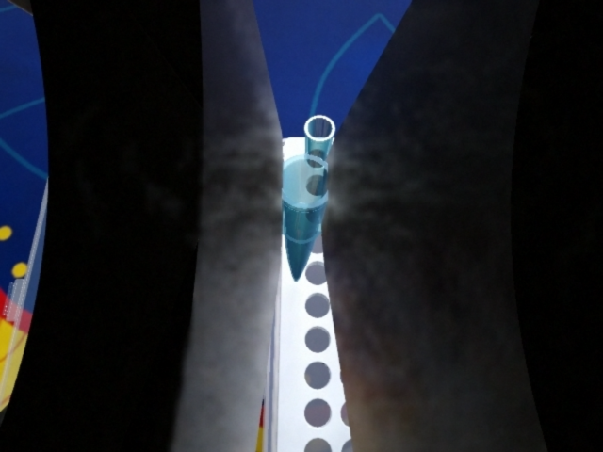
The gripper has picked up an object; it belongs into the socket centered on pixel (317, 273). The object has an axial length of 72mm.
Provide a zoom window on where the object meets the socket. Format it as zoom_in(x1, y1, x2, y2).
zoom_in(230, 230, 340, 340)
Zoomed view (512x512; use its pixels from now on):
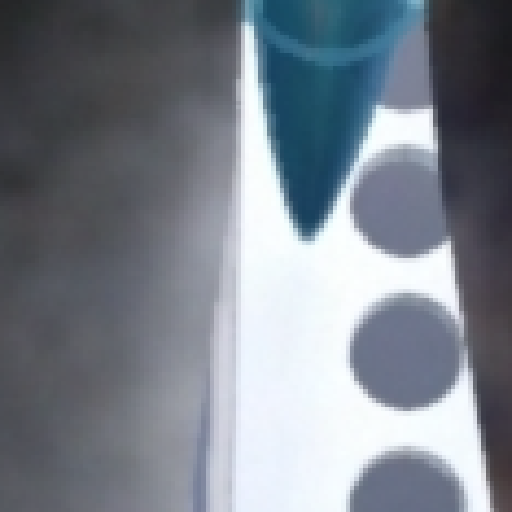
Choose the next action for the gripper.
Move the object 6.9 mm right and 2.8 mm up in the image. Then slide it straight in.
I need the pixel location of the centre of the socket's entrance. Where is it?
[405, 201]
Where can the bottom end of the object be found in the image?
[307, 232]
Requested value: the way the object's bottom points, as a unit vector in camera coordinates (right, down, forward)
[-0.03, 0.34, 0.94]
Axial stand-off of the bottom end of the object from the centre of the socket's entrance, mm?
Unclear from nearly end-on: probably 0 to 14 mm. A look from the side would settle it.
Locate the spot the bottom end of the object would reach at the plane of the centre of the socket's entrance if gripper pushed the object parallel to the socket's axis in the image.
[307, 241]
